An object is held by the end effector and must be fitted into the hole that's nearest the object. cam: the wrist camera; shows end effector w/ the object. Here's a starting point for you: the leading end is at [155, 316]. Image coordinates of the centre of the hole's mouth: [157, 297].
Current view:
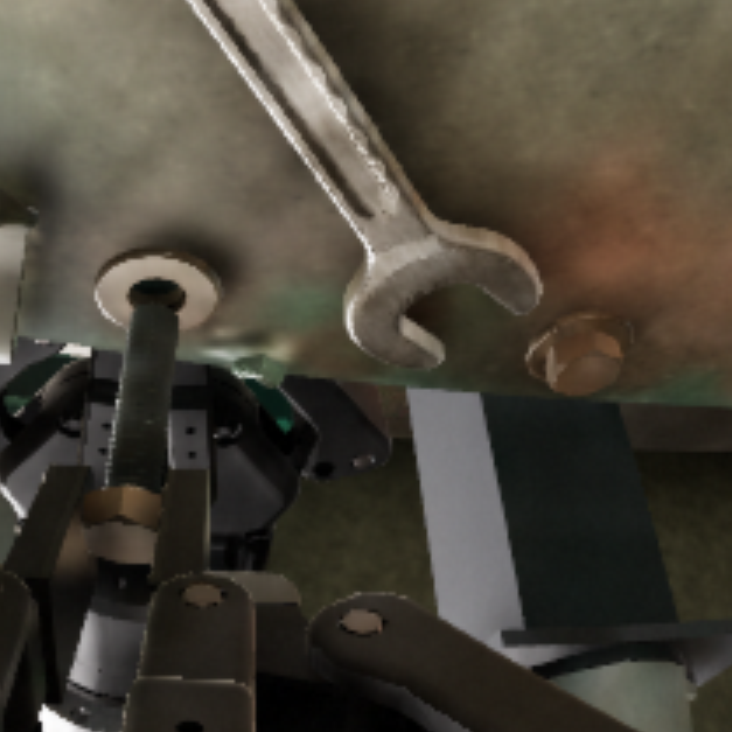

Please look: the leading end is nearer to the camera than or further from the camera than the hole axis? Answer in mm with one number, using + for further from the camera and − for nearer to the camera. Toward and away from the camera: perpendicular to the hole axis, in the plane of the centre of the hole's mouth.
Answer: -1.5
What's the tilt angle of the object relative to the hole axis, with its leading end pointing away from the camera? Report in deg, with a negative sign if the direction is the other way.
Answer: 0
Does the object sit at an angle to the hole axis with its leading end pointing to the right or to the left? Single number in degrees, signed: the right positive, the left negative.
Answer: 3
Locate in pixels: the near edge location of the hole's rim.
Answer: [158, 277]
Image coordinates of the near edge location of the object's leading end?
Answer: [156, 300]
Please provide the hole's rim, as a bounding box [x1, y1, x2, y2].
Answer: [127, 277, 186, 316]
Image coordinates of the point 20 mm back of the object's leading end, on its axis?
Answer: [143, 406]
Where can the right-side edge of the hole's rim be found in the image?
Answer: [187, 299]
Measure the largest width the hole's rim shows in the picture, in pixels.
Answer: 60 px
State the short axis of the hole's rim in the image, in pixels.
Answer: 38 px
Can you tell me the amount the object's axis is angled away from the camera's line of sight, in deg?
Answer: 50°
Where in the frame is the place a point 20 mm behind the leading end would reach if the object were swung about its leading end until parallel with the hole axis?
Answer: [150, 407]
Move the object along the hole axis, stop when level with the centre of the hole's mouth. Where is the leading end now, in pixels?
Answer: [156, 292]
